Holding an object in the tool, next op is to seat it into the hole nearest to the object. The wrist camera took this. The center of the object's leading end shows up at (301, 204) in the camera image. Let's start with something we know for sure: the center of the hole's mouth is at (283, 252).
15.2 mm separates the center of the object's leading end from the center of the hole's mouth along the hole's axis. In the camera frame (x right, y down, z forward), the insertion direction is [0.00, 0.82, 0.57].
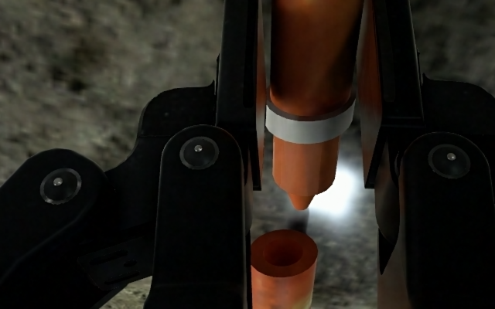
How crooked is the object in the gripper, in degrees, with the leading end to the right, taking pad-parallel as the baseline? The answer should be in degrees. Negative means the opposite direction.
-1
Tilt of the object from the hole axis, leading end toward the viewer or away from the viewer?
away
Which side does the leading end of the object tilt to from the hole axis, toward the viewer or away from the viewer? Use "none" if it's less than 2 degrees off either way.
away
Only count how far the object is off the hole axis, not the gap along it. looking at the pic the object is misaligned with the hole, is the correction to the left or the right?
to the left
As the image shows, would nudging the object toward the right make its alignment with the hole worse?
Yes
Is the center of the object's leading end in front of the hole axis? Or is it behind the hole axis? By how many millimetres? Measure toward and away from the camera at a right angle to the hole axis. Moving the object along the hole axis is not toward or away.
behind, 3 mm
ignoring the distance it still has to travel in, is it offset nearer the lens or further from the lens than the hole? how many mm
further from the lens, 3 mm
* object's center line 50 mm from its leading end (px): (314, 36)
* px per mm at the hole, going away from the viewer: 2.6
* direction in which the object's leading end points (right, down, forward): [0.02, 0.73, 0.68]
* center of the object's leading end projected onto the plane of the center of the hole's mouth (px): (297, 246)
